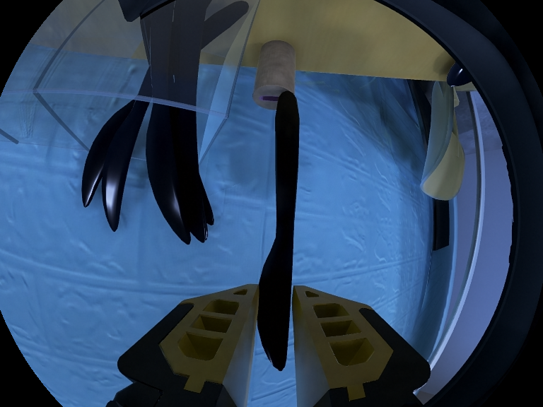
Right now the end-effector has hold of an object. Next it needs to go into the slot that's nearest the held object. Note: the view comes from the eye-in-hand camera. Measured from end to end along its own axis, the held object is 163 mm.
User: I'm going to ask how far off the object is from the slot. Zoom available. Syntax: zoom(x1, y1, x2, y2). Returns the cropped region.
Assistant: zoom(250, 60, 360, 170)
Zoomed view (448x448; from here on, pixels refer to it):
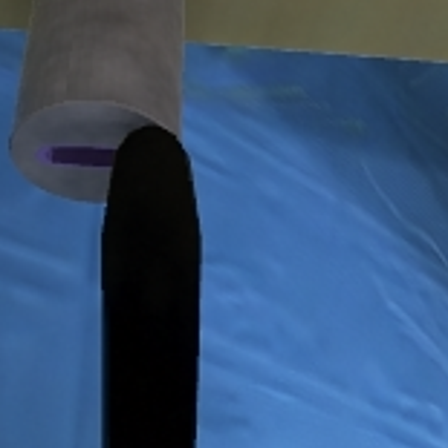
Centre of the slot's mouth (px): (94, 157)
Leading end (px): (153, 130)
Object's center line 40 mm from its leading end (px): (143, 360)
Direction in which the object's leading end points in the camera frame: [0.06, -0.99, 0.16]
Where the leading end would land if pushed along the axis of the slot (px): (153, 124)
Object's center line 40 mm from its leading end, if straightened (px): (140, 363)
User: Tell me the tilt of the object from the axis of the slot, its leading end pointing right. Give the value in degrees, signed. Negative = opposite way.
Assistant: 0
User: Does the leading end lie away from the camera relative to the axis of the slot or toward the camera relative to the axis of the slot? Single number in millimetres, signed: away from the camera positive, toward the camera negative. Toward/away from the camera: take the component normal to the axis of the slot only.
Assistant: -9.6
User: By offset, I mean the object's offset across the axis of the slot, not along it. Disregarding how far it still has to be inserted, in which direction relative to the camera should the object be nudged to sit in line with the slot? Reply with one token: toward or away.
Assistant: away
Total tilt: 1°
